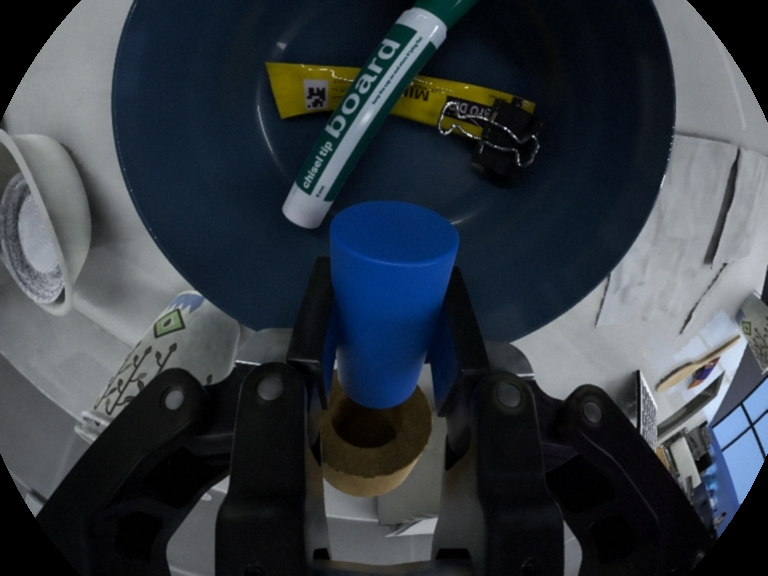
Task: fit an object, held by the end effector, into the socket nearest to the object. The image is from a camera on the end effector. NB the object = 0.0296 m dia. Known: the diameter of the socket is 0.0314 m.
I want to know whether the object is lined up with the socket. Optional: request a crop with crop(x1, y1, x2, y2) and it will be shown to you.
crop(190, 160, 590, 560)
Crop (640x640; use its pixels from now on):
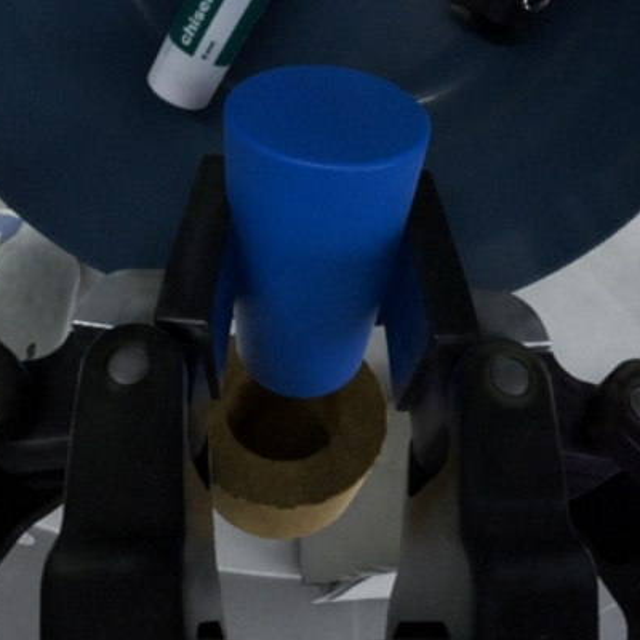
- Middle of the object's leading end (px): (300, 341)
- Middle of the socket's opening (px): (283, 407)
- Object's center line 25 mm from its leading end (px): (309, 271)
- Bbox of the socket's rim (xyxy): [224, 358, 341, 461]
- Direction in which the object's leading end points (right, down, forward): [-0.08, 0.76, 0.65]
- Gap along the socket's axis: 24.8 mm
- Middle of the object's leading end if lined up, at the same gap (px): (287, 359)
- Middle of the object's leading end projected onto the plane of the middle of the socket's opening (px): (295, 391)
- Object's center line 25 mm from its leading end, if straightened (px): (309, 268)

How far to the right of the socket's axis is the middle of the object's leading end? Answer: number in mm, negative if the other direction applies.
2.7

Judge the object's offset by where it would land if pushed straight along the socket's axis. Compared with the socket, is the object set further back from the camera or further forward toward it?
Further back

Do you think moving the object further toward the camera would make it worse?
No
